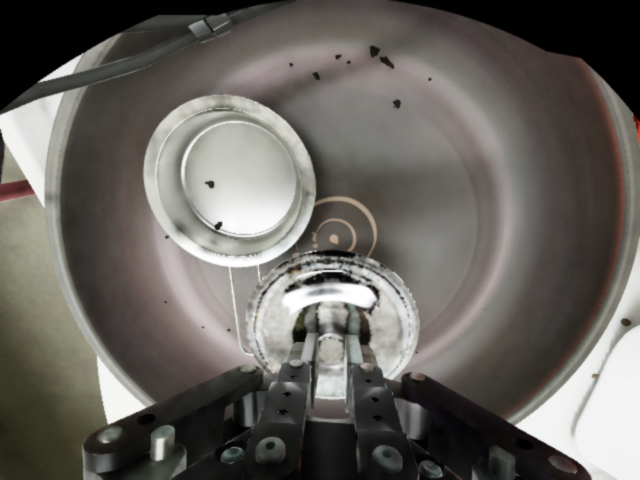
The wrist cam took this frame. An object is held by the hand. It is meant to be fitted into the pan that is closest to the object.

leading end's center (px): (331, 329)
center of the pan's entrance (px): (332, 274)
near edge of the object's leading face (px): (332, 248)
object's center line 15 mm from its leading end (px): (330, 346)
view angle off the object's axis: 34 degrees
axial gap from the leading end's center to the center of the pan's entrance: 3.5 mm
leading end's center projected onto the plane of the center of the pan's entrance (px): (331, 326)
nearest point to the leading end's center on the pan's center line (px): (332, 277)
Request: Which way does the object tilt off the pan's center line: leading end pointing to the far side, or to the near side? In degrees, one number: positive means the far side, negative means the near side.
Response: 0
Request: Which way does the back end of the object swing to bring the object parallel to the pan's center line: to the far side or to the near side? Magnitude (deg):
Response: 0 degrees
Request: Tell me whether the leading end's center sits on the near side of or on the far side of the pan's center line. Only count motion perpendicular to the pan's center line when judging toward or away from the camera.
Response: far side
